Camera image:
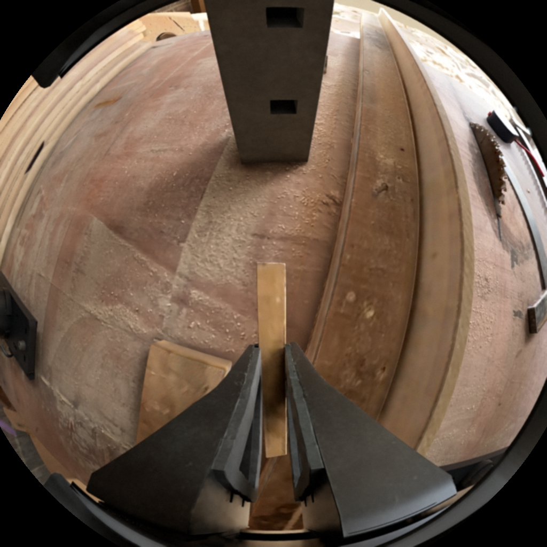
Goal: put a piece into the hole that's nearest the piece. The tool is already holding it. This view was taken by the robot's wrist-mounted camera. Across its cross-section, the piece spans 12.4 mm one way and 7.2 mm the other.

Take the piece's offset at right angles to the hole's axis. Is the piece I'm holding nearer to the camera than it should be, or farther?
It's farther than it should be.
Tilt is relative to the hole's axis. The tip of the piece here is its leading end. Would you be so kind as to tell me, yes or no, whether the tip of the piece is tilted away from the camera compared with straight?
No
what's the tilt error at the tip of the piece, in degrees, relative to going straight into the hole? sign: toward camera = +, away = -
+6°
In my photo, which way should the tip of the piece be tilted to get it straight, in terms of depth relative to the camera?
Away from the camera
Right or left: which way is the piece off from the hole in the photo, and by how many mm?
Left, 11.8 mm
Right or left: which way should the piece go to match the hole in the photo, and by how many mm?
Right, 11.8 mm
